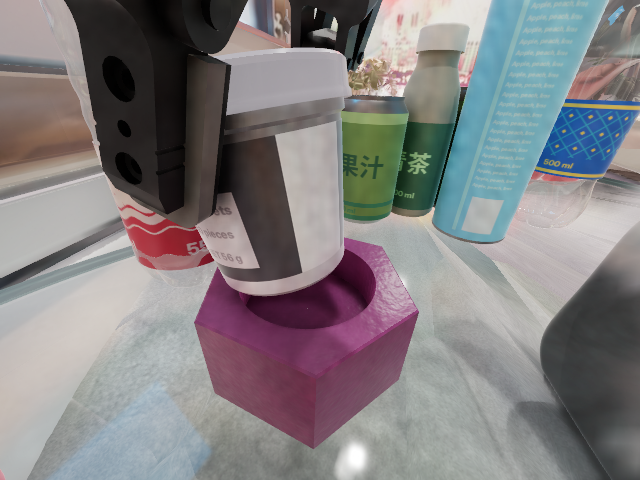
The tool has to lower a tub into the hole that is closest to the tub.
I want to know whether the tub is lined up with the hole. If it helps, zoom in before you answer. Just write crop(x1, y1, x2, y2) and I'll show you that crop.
crop(120, 70, 510, 460)
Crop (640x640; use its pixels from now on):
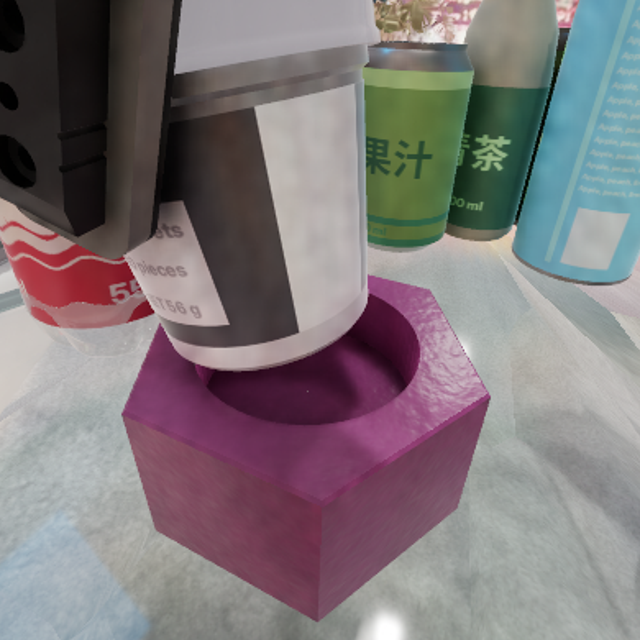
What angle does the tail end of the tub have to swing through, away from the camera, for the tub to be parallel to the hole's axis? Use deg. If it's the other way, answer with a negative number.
-4
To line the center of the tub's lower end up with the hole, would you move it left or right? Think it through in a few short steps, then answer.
Bottom at (271, 311), hole at (308, 337)
Gap along the axis ≈ 8.6 mm
Pushed straight in, it lands at (272, 337)
Its miss has a component of 35.4 px left
Scale that way ≈ 3.63 px/mm
Offset = 35.4 / 3.63 = 9.8 mm
Final answer: right
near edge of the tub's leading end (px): (266, 370)
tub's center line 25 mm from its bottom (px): (249, 223)
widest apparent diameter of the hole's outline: 227 px
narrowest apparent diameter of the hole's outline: 143 px
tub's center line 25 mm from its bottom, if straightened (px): (268, 224)
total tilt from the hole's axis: 12°
